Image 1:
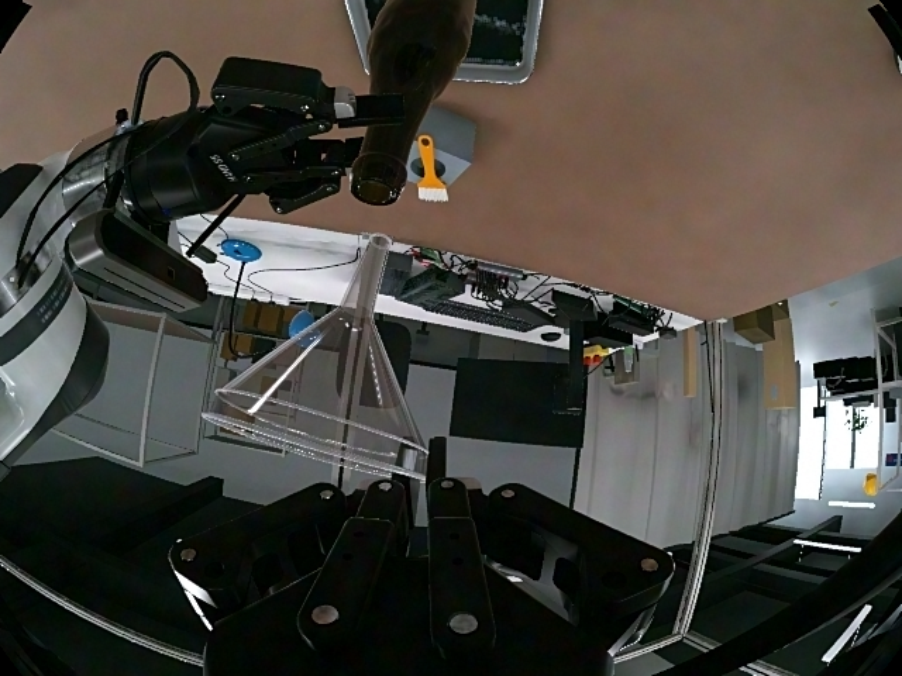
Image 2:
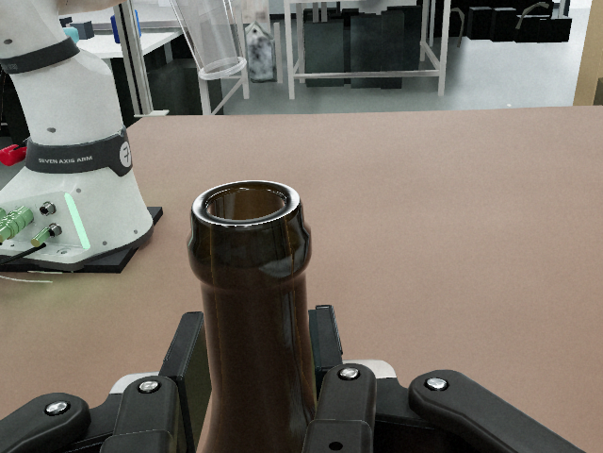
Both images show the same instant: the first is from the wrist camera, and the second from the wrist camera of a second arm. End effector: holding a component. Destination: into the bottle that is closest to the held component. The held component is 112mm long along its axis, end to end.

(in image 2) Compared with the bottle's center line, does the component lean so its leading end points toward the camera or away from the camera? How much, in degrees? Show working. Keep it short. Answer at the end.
Leading end at (223, 71)
10 mm back along its center line: (210, 30)
If it were straight, that would be at (218, 28)
The difference has a component of 0.4 px toward the camera
At about 0.54 px/mm, that's 0.4 / 0.54 = 0.7 mm
Its back end leans asin(0.7 / 10) = 4° that way, so its leading end points away from the camera
Answer: 4° away

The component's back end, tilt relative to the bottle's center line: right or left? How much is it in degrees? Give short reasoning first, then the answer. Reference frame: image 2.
Leading end at (223, 71)
10 mm back along its center line: (210, 30)
If it were straight, that would be at (218, 28)
The difference has a component of 8.7 px left
At about 4.24 px/mm, that's 8.7 / 4.24 = 2.1 mm
Its back end leans asin(2.1 / 10) = 12° that way, so its leading end points right
Answer: 12° left

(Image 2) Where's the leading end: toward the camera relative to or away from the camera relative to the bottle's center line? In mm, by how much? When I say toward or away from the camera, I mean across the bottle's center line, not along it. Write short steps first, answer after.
Image 2: leading end at (223, 71), bottle at (246, 201)
Image 1: leading end at (380, 239), bottle at (374, 193)
Let g be the gap along the axis, d the offset away from image 2's camera, and s the offset to the right in image 2
s ≈ -2.2 mm
In image 2 it looks 32.4 mm out along the axis: 0.91 g + 0.41 d = 32.4
In image 1 it looks 9.2 mm across the axis (right is positive): 0.95 d + 0.31 s = 9.2
Solving: g = 30.9 mm, d = 10.4 mm
Answer: 10.4 mm away

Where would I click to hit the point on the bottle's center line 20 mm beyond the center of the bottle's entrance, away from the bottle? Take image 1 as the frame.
(366, 223)

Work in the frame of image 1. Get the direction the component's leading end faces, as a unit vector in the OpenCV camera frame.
[0.18, -0.89, 0.41]

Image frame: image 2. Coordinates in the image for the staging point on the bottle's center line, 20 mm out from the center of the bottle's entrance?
(238, 125)

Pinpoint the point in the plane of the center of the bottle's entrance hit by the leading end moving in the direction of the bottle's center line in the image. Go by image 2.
(236, 186)

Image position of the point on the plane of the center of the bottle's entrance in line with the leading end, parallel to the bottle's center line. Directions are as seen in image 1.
(391, 191)

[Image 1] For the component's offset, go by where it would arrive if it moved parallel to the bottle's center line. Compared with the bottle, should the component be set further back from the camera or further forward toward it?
Further back
